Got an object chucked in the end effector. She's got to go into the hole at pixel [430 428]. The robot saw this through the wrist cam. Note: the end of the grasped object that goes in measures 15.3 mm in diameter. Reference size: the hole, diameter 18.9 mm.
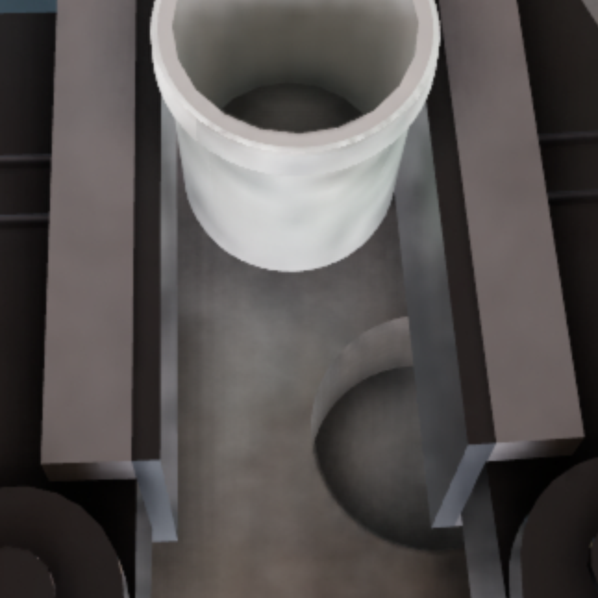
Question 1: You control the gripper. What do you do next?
Shift the object 12.3 mm right and 10.3 mm towards the camera. Then guide it straight in.
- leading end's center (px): (289, 183)
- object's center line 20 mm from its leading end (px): (295, 39)
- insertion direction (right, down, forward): [0.00, 0.48, 0.88]
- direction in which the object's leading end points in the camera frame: [-0.02, 0.49, 0.87]
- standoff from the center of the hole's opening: 21.2 mm
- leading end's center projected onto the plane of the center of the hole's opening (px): (291, 290)
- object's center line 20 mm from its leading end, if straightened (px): (287, 44)
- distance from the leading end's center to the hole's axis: 16.0 mm
